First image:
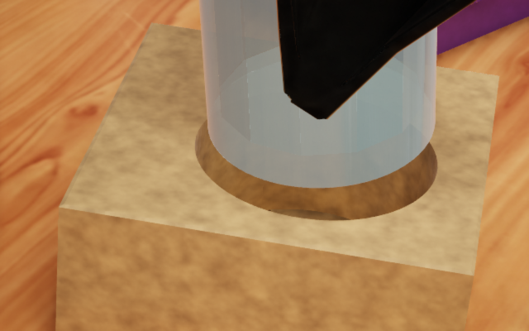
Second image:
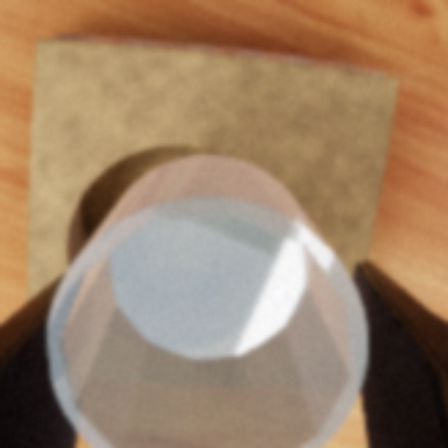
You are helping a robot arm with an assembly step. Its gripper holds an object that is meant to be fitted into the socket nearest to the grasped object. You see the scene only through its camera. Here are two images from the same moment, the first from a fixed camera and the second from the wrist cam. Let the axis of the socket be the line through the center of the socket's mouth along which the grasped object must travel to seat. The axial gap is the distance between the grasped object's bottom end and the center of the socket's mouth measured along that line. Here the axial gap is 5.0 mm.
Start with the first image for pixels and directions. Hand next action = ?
Tilt the object's tail end 6 degrees to the right and 5 degrees away from the viewer, pivoting on its leading end. Shift the object 8.5 mm toward the viewer. Then guide it straight in.
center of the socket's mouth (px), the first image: (316, 152)
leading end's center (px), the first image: (321, 119)
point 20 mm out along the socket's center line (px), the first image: (323, 85)
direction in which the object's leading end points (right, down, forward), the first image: [0.04, 0.80, 0.60]
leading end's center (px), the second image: (207, 261)
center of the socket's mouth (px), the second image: (176, 254)
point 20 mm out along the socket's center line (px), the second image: (179, 282)
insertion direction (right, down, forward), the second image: [-0.07, -0.31, 0.95]
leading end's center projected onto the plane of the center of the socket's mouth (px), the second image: (206, 254)
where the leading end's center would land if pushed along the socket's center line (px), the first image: (319, 135)
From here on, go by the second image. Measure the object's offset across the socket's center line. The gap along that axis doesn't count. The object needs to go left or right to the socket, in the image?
Left
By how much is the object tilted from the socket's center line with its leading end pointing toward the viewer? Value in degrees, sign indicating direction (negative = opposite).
-7
